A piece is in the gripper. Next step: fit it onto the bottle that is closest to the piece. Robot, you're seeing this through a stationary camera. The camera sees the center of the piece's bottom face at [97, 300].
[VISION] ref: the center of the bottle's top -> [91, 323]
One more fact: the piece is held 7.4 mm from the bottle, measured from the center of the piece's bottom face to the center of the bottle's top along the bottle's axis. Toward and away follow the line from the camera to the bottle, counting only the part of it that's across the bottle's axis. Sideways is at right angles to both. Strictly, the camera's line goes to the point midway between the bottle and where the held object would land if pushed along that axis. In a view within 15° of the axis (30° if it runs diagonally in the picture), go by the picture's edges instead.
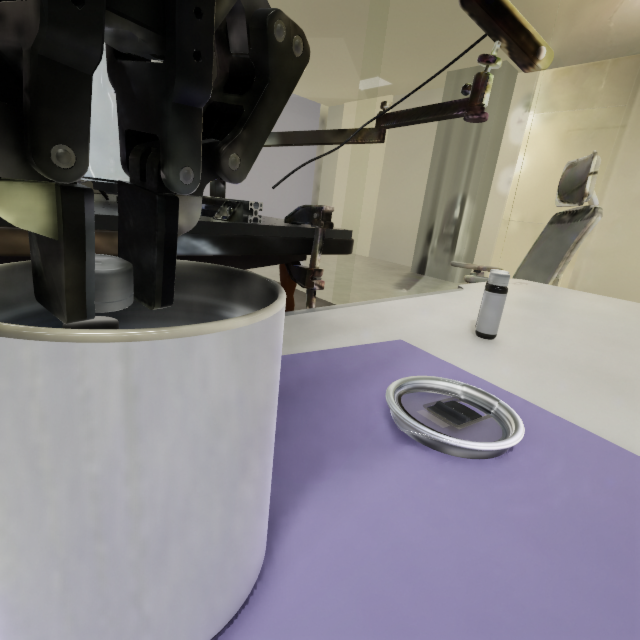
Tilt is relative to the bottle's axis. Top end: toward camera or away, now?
toward

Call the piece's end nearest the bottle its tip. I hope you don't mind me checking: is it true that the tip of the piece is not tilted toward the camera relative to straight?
Yes

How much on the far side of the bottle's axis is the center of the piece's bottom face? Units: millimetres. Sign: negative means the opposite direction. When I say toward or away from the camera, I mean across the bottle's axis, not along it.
1.4

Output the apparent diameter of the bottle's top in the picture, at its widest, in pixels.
56

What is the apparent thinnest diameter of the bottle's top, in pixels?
15

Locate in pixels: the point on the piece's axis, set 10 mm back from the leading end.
[96, 272]

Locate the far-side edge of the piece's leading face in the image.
[96, 289]

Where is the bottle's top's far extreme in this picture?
[91, 316]

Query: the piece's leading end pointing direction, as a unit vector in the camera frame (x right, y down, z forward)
[-0.20, 0.91, 0.36]

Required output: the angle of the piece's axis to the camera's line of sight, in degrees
68

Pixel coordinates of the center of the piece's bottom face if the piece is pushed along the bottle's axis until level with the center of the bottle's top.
[99, 321]

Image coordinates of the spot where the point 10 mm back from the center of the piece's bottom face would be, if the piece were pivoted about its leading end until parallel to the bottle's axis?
[95, 271]

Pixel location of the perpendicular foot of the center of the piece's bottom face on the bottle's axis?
[89, 302]

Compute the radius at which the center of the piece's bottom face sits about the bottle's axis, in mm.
2.7
